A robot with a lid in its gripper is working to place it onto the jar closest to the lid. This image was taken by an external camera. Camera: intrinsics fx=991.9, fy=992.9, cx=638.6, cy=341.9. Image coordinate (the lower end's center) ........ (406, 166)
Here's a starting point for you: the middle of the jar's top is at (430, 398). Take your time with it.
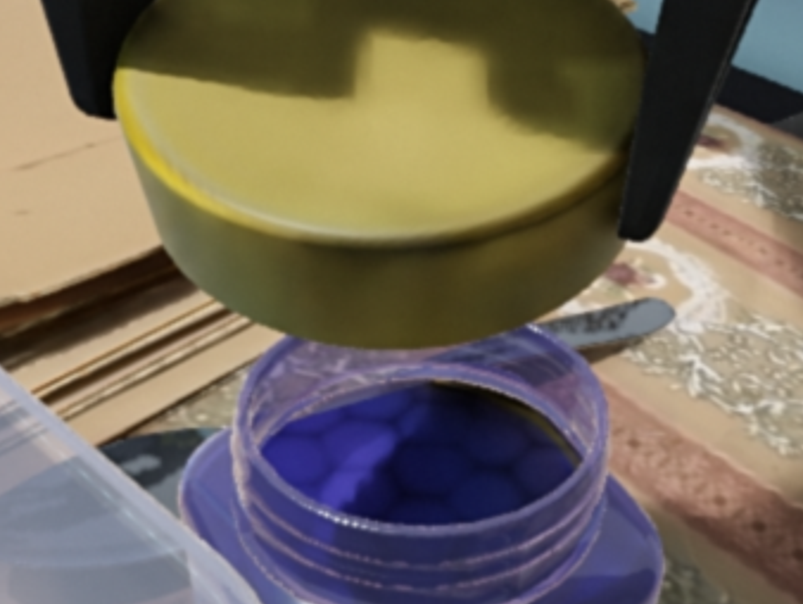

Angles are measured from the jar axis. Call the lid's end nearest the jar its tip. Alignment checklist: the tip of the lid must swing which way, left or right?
left

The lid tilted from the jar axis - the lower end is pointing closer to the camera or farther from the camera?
Farther

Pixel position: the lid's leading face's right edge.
(640, 171)

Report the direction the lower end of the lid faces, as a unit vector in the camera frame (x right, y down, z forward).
[-0.12, 0.63, 0.77]

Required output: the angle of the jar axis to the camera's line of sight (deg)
50°

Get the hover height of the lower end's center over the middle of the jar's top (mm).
36.5 mm

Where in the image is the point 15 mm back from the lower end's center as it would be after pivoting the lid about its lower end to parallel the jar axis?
(409, 45)

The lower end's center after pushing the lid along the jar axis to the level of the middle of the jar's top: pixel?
(400, 399)

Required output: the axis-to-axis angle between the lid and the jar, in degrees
14°
